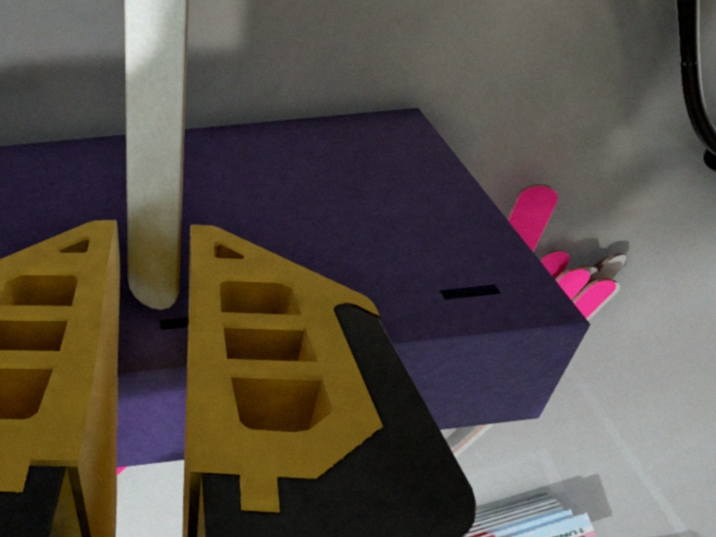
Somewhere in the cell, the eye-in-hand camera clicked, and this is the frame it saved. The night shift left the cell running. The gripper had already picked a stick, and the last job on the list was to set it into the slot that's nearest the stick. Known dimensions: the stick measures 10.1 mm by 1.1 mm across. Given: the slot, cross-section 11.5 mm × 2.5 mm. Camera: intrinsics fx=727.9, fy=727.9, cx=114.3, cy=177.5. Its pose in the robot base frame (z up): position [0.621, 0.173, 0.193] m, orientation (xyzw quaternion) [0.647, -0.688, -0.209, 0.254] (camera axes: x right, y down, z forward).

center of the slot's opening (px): (189, 321)
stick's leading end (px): (152, 306)
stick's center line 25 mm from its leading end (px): (154, 195)
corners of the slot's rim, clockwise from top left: (159, 320), (217, 313), (220, 323), (161, 329)
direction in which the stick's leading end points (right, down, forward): [0.02, 0.86, 0.51]
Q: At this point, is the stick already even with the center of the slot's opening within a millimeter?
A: no
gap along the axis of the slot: 3.9 mm
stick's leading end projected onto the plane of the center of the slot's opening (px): (153, 319)
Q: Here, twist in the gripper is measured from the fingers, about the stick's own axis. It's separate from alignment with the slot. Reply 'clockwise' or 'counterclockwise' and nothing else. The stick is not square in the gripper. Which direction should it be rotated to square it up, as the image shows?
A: counterclockwise
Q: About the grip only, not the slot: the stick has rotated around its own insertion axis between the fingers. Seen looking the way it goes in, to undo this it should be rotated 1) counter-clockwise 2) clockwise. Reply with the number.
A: 1
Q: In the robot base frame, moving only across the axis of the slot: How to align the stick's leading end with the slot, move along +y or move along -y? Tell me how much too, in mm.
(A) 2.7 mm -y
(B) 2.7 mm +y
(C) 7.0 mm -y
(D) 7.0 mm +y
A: C
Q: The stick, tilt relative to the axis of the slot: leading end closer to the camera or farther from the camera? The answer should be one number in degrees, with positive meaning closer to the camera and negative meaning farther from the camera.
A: 8
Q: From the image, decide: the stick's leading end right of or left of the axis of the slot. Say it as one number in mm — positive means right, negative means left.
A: -7.1
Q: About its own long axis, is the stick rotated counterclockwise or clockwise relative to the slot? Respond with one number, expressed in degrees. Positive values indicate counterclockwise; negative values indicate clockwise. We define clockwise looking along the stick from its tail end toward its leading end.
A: -34
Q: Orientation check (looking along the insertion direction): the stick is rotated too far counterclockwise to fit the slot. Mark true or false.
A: False
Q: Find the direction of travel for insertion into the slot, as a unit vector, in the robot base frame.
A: [-1.00, -0.01, 0.00]
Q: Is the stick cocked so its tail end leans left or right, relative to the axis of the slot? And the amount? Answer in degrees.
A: 1° right
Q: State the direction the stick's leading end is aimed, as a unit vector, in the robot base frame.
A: [-0.99, 0.03, 0.13]
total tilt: 8°
